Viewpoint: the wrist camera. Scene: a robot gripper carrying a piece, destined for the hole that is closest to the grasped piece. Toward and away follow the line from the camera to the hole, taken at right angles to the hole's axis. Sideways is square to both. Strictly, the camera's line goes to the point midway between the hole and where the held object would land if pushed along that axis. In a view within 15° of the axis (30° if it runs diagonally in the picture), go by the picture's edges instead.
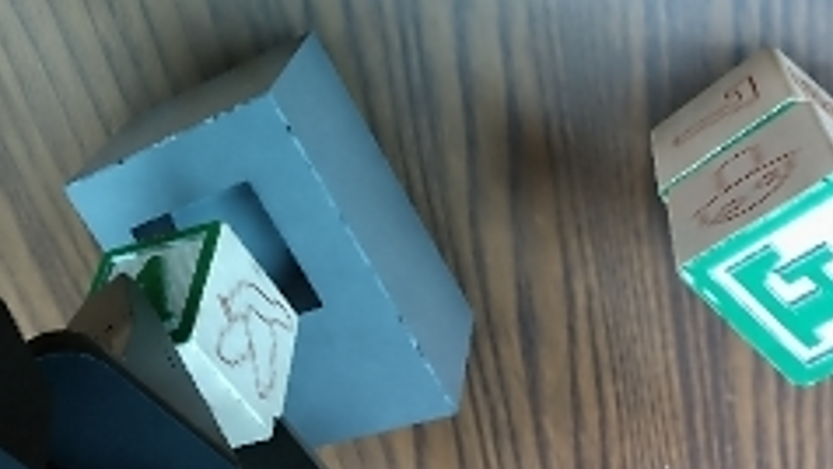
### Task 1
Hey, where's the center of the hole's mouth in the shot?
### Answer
[224, 267]
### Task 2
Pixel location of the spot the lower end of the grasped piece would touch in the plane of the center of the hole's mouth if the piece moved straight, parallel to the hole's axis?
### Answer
[233, 229]
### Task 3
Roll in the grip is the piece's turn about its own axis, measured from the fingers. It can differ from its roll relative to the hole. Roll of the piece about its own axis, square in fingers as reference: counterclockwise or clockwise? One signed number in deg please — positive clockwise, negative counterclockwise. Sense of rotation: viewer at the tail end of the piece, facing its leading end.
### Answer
10.8
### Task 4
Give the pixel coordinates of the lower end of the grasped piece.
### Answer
[201, 282]
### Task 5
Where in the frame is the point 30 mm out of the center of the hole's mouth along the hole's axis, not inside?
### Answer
[179, 343]
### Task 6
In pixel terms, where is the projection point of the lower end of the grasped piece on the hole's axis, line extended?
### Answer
[191, 322]
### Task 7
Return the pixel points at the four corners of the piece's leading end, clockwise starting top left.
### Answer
[102, 250], [224, 216], [300, 315], [181, 340]
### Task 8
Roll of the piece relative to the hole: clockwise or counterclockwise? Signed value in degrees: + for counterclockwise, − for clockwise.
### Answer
-4.4
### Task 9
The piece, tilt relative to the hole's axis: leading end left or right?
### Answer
left
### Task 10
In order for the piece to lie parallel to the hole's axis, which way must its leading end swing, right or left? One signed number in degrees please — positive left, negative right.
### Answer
-11.9
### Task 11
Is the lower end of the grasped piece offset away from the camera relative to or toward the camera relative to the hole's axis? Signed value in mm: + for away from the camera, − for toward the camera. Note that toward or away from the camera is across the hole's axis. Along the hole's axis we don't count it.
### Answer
-10
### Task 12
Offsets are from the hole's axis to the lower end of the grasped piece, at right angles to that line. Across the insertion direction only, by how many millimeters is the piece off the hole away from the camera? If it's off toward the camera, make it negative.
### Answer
-10 mm
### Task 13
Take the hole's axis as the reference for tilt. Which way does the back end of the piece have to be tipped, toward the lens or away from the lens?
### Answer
Toward the lens
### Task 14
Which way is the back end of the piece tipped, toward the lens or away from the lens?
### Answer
Away from the lens
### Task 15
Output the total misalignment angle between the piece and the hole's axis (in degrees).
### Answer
17.2 degrees
